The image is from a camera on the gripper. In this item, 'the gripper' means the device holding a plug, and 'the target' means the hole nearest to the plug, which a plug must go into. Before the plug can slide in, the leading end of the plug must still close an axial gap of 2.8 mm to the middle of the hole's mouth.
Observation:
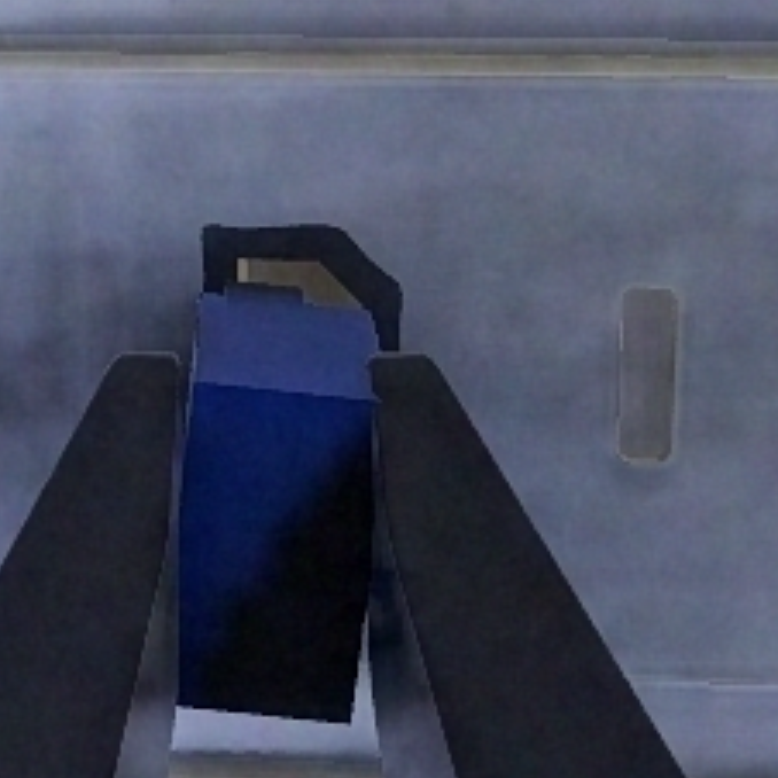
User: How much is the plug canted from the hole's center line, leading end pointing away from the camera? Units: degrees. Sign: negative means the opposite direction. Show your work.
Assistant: Leading end at (264, 387)
20 mm back along its center line: (270, 505)
If it were straight, that would be at (247, 497)
The difference has a component of 4.4 px farther from the camera
At about 14.6 px/mm, that's 4.4 / 14.6 = 0.3 mm
Its rear end leans asin(0.3 / 20) = 1° that way, so its leading end points closer to the camera
Final answer: -1
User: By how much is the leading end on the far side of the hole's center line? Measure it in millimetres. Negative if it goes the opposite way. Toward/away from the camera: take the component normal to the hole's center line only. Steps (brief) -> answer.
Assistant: Leading end at (264, 387), hole at (295, 375)
Gap along the axis ≈ 2.8 mm
Pushed straight in, it lands at (266, 374)
Its miss has a component of 3.5 px farther from the camera
Scale that way ≈ 12.02 px/mm
Offset = 3.5 / 12.02 = 0.3 mm
Final answer: 0.3
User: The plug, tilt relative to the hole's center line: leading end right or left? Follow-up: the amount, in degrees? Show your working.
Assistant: Leading end at (264, 387)
20 mm back along its center line: (270, 505)
If it were straight, that would be at (247, 497)
The difference has a component of 23.6 px right
At about 15.46 px/mm, that's 23.6 / 15.46 = 1.5 mm
Its rear end leans asin(1.5 / 20) = 4° that way, so its leading end points left
Final answer: left, 4°
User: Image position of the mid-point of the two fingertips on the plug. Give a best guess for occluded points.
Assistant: (253, 401)
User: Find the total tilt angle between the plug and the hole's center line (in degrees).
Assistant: 4°
